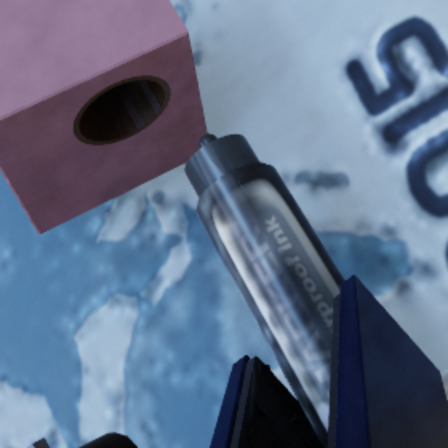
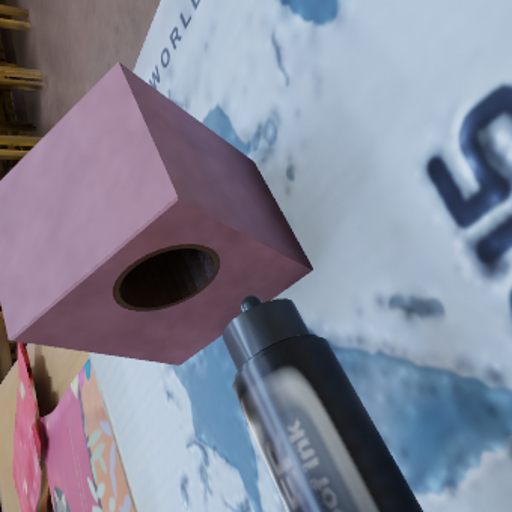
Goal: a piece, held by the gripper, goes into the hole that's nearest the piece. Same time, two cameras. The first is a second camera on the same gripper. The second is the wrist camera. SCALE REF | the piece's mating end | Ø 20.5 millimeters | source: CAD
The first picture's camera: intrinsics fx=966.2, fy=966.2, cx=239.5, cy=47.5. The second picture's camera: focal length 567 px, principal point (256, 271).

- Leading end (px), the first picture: (204, 135)
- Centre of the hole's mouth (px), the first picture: (122, 111)
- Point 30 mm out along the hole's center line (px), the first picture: (177, 215)
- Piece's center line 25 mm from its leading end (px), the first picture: (256, 224)
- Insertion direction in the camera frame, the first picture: [-0.46, -0.72, 0.52]
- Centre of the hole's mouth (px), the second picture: (168, 279)
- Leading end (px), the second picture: (246, 297)
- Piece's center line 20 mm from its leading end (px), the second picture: (290, 383)
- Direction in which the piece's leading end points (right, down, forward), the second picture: [-0.42, -0.79, 0.44]
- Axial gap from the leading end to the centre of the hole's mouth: 14 mm
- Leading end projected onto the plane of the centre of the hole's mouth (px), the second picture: (222, 245)
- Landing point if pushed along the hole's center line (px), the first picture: (178, 91)
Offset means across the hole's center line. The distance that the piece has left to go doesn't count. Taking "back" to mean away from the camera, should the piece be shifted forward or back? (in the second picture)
back
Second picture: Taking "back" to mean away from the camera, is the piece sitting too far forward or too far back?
too far forward
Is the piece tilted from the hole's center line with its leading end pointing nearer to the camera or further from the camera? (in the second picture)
Nearer
